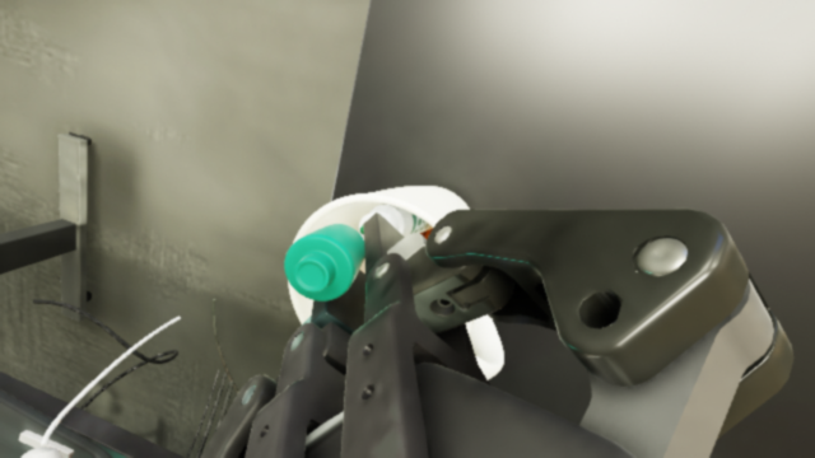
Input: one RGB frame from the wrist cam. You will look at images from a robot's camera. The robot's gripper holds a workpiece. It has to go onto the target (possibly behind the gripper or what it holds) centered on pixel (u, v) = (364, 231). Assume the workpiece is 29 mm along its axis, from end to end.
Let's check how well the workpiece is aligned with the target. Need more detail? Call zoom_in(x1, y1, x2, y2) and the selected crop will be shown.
zoom_in(260, 190, 390, 320)
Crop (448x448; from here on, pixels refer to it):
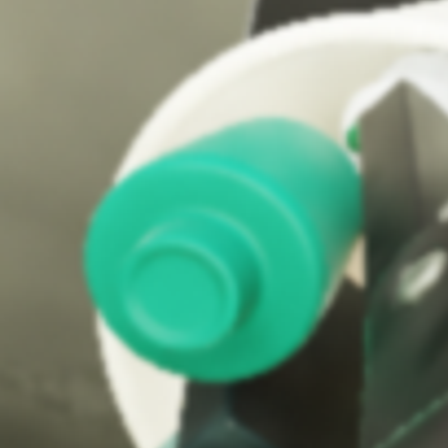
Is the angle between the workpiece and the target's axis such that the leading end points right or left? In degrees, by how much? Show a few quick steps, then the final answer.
Leading end at (280, 198)
20 mm back along its center line: (208, 257)
If it were straight, that would be at (178, 269)
The difference has a component of 29.7 px right
At about 11.56 px/mm, that's 29.7 / 11.56 = 2.6 mm
Its back end leans asin(2.6 / 20) = 7° that way, so its leading end points left
Answer: Left, 7°
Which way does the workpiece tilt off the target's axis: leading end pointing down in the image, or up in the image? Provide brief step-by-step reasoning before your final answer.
Leading end at (280, 198)
20 mm back along its center line: (208, 257)
If it were straight, that would be at (178, 269)
The difference has a component of 14.1 px up in the image
At about 11.83 px/mm, that's 14.1 / 11.83 = 1.2 mm
Its back end leans asin(1.2 / 20) = 3° that way, so its leading end points down in the image
Answer: Down
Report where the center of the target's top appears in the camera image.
(360, 141)
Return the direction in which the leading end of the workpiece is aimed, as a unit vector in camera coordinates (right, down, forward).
[0.13, -0.19, 0.97]
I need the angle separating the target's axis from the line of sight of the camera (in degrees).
25°
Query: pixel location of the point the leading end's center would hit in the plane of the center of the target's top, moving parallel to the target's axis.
(356, 145)
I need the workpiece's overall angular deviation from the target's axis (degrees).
8°
